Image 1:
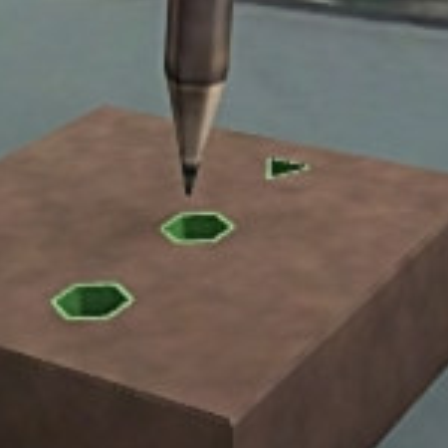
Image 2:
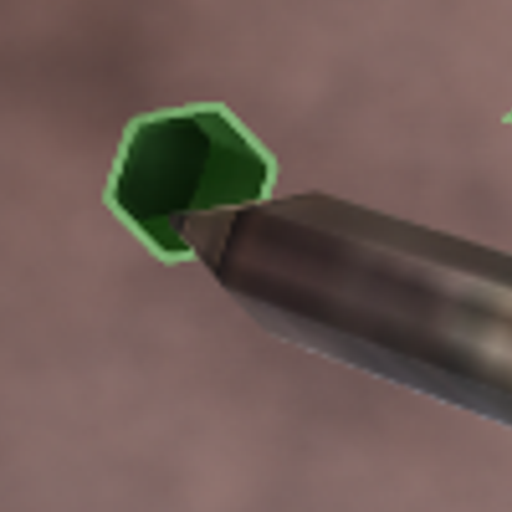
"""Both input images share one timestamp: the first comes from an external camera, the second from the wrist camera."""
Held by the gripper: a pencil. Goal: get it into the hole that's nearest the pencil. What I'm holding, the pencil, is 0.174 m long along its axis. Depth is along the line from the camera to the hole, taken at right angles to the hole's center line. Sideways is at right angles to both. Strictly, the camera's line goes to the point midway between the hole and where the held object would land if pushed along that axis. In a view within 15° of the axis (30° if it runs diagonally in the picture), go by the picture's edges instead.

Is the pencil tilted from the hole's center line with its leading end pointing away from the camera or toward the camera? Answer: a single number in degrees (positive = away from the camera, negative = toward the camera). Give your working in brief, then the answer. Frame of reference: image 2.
Leading end at x=172, y=219
30 mm back along its center line: x=432, y=312
If it were straight, that would be at x=342, y=307
The difference has a component of 82.2 px away from the camera
At about 22.18 px/mm, that's 82.2 / 22.18 = 3.7 mm
Its back end leans asin(3.7 / 30) = 7° that way, so its leading end points toward the camera
=> -7
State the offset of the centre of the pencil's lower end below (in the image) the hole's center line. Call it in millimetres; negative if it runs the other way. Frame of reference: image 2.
+2.1
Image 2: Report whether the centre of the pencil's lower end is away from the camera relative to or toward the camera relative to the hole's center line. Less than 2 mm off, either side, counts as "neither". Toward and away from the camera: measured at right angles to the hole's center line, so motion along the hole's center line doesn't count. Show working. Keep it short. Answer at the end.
Image 2: leading end at x=172, y=219, hole at x=191, y=182
Image 1: leading end at x=188, y=195, hole at x=197, y=227
Let g be the gap along the axis, d the offset away from image 2's camera, and s the offset downward in image 2
s ≈ 2.1 mm
In image 2 it looks 0.1 mm out along the axis: 0.27 g + 0.96 d - 0.01 s = 0.1
In image 1 it looks 3.7 mm out along the axis: 0.9 g + 0.1 d - 0.41 s = 3.7
Solving: g = 5.2 mm, d = -1.3 mm
=> neither
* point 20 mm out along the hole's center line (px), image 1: x=189, y=65
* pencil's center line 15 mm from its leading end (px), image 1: x=196, y=67
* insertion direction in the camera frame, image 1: [0.03, 0.97, 0.23]
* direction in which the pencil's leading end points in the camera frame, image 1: [-0.07, 0.99, 0.14]
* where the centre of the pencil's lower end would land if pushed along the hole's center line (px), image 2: x=145, y=205
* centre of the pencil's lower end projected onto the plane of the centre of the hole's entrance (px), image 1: x=190, y=237
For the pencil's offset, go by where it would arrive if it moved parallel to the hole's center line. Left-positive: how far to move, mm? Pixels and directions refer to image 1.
-0.8 mm
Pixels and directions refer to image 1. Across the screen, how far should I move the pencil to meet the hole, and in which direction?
0.8 mm to the right
